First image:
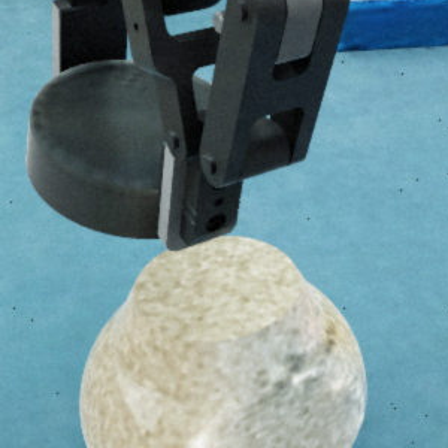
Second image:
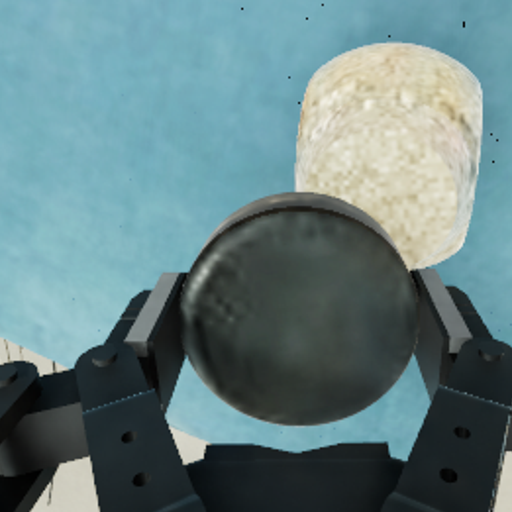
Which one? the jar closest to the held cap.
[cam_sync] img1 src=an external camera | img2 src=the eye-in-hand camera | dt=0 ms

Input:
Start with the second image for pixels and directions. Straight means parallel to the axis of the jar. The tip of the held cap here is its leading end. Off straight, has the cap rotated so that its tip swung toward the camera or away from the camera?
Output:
Away from the camera
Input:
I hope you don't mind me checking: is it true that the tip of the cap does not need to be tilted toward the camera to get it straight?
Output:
No
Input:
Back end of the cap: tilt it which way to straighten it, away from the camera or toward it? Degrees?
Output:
Away from the camera, 11°
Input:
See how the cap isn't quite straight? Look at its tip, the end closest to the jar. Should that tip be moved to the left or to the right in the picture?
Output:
Right
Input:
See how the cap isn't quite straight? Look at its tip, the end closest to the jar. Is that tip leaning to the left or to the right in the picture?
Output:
Left
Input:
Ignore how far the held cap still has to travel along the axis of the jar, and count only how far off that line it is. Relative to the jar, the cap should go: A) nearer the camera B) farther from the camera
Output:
A
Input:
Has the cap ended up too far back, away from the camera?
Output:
Yes
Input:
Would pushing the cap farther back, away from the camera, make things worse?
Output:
Yes
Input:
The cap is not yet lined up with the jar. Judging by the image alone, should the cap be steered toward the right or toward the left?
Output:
Toward the right
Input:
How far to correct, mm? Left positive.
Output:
-15.7 mm
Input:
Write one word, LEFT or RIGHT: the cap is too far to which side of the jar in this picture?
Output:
LEFT
